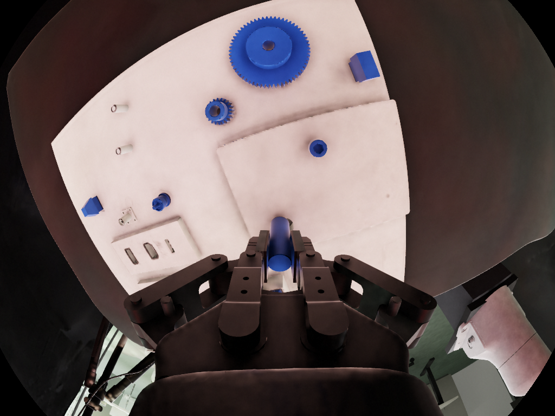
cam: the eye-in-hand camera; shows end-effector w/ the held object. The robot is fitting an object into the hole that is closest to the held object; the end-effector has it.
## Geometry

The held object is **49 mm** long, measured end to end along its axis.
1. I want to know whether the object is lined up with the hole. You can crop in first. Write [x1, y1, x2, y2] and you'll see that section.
[230, 190, 330, 290]
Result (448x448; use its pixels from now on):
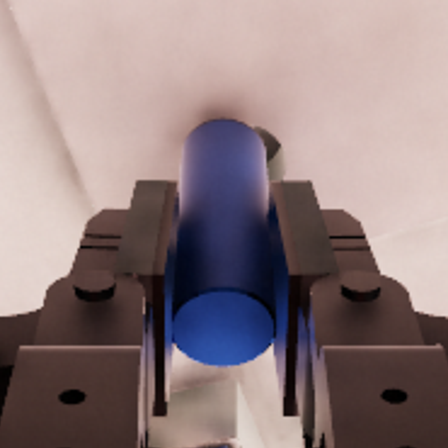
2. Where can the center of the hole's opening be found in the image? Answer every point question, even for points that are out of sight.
(242, 164)
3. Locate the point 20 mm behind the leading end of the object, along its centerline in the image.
(223, 215)
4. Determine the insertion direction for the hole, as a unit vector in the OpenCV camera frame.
[0.02, -0.40, 0.92]
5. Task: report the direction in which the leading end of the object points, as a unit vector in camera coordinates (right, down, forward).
[0.01, -0.46, 0.89]
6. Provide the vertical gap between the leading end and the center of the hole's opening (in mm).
2
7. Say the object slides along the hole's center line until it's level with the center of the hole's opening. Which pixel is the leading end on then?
(223, 148)
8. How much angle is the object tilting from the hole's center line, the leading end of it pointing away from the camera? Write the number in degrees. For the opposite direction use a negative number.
-4
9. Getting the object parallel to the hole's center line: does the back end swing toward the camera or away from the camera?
toward
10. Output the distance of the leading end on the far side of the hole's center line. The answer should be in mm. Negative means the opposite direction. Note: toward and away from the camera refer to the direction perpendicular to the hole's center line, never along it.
-4
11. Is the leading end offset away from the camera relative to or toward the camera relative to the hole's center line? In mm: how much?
4 mm toward
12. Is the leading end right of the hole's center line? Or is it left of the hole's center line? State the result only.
left
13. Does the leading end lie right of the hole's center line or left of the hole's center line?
left
